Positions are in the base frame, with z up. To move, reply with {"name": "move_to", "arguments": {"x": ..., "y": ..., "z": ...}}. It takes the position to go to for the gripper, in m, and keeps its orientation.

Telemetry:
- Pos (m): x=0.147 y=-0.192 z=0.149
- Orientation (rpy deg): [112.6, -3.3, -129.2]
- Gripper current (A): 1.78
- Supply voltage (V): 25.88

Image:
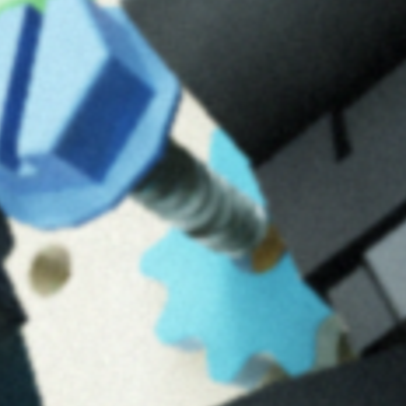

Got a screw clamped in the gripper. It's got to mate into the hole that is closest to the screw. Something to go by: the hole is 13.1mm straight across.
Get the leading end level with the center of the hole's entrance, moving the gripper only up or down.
{"name": "move_to", "arguments": {"x": 0.147, "y": -0.192, "z": 0.143}}
